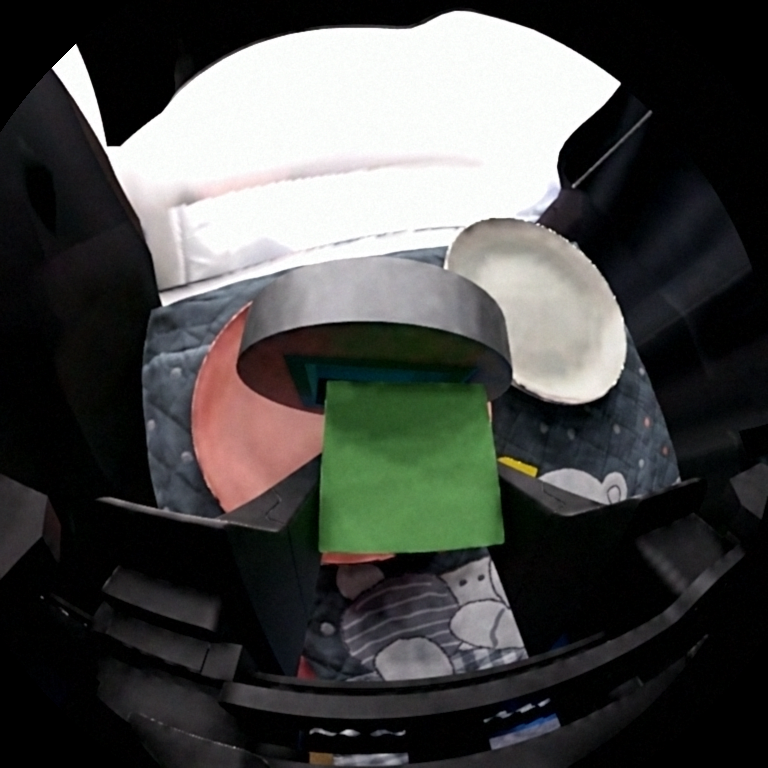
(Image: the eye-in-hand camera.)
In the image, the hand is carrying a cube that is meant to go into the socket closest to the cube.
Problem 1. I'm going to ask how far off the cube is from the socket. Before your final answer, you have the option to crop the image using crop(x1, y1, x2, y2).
crop(220, 170, 650, 600)
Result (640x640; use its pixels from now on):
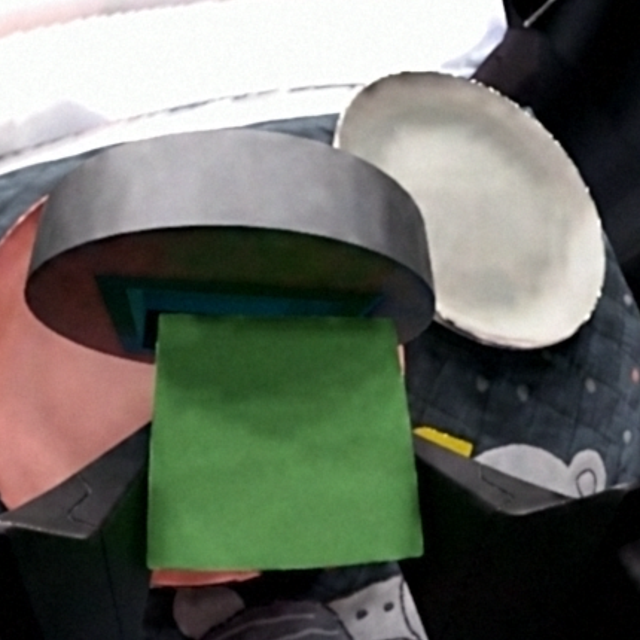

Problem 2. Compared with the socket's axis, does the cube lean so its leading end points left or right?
Left

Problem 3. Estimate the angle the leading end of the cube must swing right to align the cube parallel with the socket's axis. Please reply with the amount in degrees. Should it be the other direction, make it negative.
+2

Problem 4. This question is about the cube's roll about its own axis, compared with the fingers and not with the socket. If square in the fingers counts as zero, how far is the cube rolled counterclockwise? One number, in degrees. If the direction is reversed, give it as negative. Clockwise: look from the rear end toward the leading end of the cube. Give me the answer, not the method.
0

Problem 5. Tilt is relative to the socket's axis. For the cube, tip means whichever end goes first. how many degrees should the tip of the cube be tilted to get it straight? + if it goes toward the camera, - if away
+9°

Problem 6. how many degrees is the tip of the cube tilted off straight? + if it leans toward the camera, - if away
-9°

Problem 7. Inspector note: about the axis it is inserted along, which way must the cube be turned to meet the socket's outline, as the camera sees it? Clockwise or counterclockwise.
clockwise

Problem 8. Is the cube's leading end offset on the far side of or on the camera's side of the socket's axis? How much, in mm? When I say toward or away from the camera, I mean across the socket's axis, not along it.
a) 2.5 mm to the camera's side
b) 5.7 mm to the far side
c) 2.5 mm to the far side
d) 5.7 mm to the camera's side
d
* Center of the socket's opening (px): (229, 329)
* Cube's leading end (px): (266, 362)
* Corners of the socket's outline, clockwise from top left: (125, 287), (351, 303), (298, 357), (142, 348)
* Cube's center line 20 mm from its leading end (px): (269, 439)
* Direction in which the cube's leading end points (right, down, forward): [-0.02, -0.88, 0.48]
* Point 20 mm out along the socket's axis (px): (226, 403)
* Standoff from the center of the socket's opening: 10.1 mm
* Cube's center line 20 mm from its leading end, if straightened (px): (265, 441)
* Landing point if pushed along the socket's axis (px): (267, 323)
